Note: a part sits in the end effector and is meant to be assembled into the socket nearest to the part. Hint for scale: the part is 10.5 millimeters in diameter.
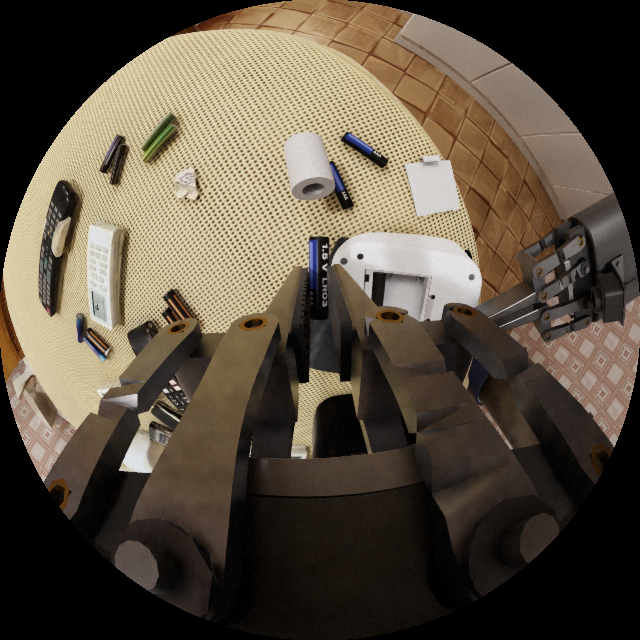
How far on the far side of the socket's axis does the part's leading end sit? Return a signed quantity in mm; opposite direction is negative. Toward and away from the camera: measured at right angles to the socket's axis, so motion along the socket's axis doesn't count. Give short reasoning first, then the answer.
Leading end at [319, 236], socket at [313, 189]
Gap along the axis ≈ 29.5 mm
Pushed straight in, it lands at [309, 189]
Its miss has a component of 0.6 px to the near side
Scale that way ≈ 0.92 px/mm
Offset = 0.6 / 0.92 = 0.7 mm
So: -0.7

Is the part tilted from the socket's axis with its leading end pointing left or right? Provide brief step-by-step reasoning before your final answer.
Leading end at [319, 236]
30 mm back along its center line: [319, 293]
If it were straight, that would be at [330, 293]
The difference has a component of 11.3 px left
At about 1.96 px/mm, that's 11.3 / 1.96 = 5.8 mm
Its back end leans asin(5.8 / 30) = 11° that way, so its leading end points right
So: Right

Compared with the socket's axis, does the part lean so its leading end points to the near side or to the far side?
Near side

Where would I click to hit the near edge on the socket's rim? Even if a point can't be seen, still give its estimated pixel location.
[312, 183]

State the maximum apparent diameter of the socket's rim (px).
23 px

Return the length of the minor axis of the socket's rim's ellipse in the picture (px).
12 px

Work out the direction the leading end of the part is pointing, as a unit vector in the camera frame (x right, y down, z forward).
[0.00, -0.97, -0.26]

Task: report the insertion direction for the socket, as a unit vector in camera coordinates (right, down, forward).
[-0.18, -0.98, -0.02]

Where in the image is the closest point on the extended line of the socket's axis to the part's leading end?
[323, 236]
